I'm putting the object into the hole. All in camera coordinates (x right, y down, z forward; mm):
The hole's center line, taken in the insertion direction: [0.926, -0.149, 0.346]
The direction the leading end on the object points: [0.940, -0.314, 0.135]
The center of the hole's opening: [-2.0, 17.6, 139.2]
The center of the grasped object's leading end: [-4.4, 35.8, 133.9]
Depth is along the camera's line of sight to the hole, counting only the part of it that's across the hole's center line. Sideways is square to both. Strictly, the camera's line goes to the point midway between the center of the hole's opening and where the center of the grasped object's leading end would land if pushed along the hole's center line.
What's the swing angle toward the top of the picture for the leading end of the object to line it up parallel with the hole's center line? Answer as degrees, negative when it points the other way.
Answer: -7

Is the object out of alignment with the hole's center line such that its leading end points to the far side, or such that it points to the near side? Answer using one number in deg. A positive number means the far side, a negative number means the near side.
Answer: -14

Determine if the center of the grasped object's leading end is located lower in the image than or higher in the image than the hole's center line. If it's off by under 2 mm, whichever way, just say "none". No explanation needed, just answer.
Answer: lower
